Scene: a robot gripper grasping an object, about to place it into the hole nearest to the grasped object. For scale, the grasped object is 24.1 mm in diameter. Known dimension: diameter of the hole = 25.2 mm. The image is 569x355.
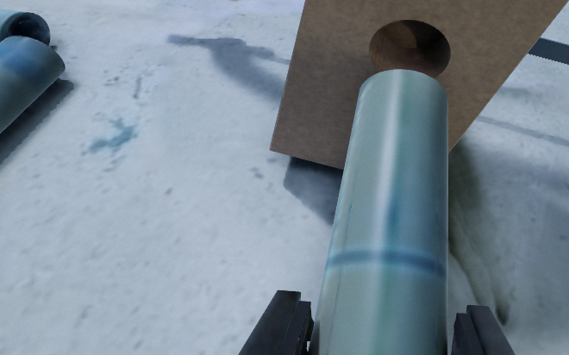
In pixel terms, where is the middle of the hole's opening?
(409, 53)
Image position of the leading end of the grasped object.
(403, 98)
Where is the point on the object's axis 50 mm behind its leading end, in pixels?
(383, 305)
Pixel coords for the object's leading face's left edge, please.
(359, 94)
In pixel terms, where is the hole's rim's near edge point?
(412, 19)
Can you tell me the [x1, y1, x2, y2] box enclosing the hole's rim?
[369, 19, 450, 83]
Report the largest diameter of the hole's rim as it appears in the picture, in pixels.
82 px
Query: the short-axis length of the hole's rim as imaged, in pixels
63 px
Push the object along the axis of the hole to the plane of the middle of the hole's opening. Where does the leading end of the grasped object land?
(408, 53)
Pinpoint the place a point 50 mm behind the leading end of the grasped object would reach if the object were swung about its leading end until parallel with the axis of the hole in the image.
(383, 298)
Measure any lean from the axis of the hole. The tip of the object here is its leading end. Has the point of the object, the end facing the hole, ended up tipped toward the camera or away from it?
Toward the camera
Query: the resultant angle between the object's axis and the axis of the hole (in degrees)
5.2°
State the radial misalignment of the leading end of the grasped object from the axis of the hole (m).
0.000 m
